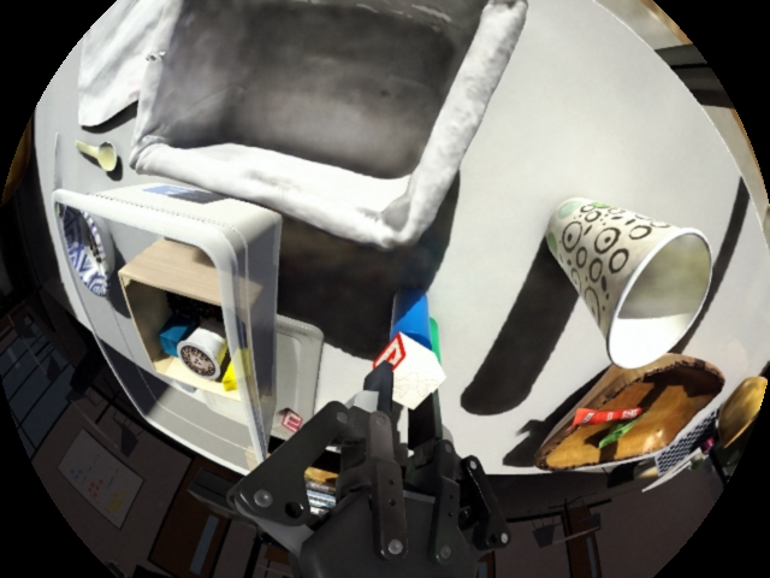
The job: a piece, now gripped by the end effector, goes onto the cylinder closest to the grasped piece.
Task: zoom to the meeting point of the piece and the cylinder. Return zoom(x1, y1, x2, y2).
zoom(330, 290, 460, 420)
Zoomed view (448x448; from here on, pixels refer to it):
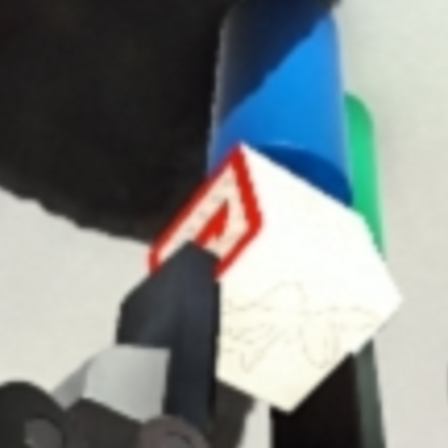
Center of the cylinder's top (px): [278, 201]
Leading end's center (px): [255, 235]
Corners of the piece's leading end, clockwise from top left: [239, 139], [362, 214], [269, 320], [146, 254]
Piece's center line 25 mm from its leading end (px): [275, 311]
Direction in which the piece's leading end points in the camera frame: [-0.08, -0.30, 0.95]
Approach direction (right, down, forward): [0.10, -0.50, 0.86]
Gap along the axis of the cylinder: 8 mm
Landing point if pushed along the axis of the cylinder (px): [257, 209]

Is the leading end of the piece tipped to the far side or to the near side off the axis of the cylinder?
Far side

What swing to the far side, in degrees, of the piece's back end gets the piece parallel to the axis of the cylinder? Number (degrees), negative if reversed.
13.2

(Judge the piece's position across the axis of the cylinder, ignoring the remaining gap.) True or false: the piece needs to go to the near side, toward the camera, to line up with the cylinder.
True

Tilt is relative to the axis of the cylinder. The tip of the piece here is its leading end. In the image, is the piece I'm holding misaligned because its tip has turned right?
No

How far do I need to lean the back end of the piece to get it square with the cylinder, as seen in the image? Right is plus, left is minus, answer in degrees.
-10.2°
